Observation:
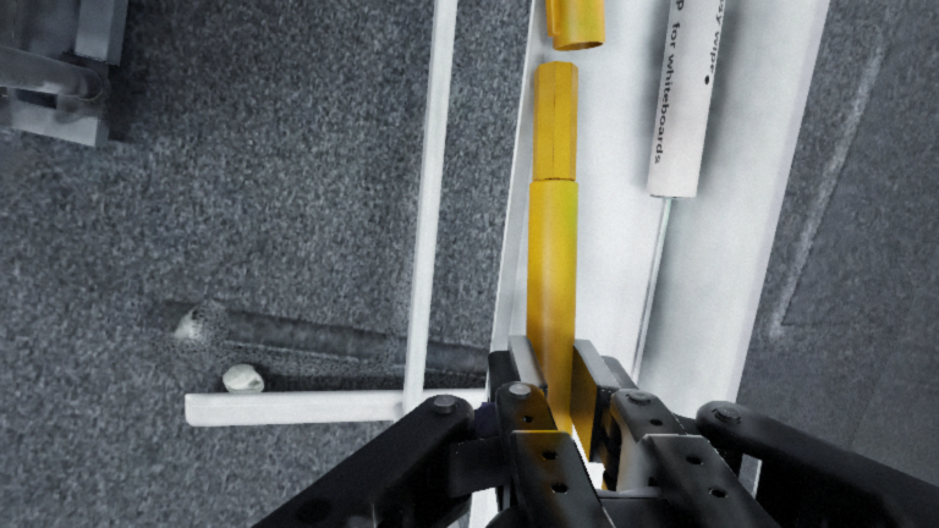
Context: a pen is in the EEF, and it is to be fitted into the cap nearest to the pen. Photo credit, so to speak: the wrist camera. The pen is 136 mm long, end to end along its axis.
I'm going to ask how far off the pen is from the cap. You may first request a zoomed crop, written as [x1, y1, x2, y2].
[500, 0, 700, 200]
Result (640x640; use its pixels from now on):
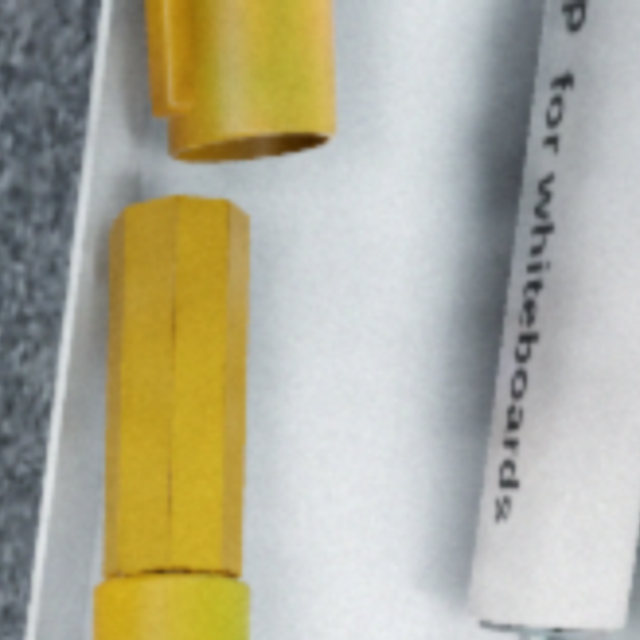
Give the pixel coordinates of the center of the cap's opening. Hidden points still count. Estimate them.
(252,148)
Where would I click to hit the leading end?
(179,221)
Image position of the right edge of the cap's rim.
(330,139)
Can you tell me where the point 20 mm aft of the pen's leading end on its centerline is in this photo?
(175,422)
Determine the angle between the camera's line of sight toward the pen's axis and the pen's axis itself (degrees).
70
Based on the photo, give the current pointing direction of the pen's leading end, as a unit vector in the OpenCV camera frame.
[0.02, -1.00, -0.02]
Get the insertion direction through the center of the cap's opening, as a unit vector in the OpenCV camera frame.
[-0.08, -0.96, -0.26]
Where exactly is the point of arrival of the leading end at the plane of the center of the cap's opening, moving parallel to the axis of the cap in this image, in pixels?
(177,156)
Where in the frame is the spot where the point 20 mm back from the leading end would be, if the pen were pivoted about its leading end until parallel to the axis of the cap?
(187,427)
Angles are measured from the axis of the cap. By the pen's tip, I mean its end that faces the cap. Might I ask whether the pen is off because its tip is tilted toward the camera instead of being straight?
No
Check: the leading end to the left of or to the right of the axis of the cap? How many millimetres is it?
7 mm left
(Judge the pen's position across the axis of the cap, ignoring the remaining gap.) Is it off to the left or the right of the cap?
left
